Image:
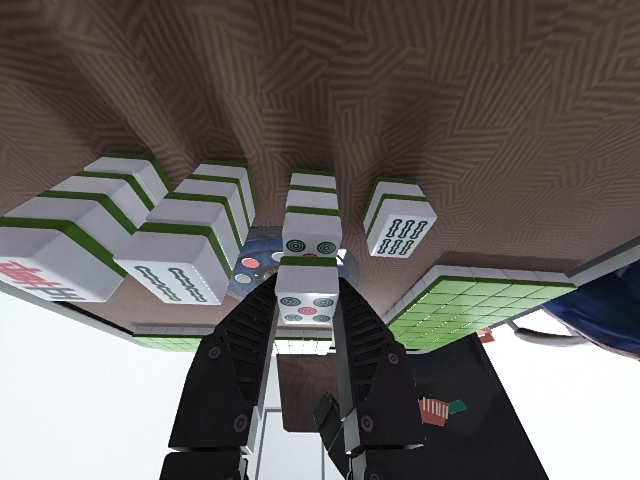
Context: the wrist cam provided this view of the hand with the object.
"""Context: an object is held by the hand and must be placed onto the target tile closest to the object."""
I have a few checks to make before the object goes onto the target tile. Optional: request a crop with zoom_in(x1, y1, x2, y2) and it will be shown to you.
zoom_in(240, 200, 370, 330)
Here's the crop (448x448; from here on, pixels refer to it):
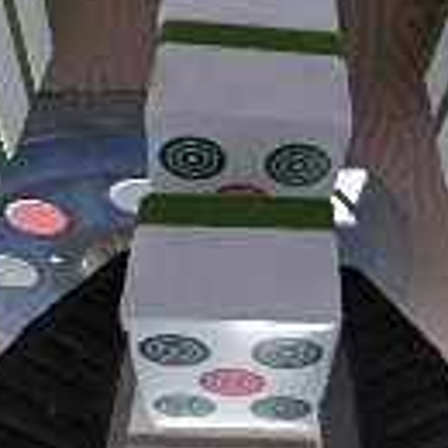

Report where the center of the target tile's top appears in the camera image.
(241, 203)

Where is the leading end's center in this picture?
(238, 264)

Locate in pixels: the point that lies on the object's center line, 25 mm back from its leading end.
(232, 382)

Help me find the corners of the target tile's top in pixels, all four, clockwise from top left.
(142, 108), (356, 123), (313, 273), (153, 264)

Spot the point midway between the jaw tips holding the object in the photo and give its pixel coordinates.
(235, 301)

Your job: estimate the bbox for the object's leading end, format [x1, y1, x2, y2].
[139, 188, 336, 322]

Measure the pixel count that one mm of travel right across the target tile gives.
5.1

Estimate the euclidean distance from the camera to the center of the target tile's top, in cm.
12.8 cm

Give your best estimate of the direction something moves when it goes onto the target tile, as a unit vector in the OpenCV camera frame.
[0.00, -0.74, 0.67]

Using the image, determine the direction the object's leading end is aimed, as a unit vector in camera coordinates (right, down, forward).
[0.01, -0.73, 0.68]

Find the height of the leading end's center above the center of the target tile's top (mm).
4.1 mm

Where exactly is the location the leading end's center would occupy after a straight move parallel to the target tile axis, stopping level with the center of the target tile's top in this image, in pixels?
(239, 247)

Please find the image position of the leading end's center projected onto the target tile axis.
(240, 220)

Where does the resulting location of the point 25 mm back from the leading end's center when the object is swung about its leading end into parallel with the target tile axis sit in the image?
(233, 383)

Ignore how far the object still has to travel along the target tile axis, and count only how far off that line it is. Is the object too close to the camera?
No.

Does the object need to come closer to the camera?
Yes.

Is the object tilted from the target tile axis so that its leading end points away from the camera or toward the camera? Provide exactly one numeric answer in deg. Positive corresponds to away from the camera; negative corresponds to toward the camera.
0.8

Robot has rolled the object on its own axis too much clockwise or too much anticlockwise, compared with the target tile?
anticlockwise

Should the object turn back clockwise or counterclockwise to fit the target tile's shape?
clockwise

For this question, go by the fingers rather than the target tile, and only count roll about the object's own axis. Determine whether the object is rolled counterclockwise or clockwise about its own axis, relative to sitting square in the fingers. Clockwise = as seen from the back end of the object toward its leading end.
counterclockwise

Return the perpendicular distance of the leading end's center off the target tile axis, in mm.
16.1 mm
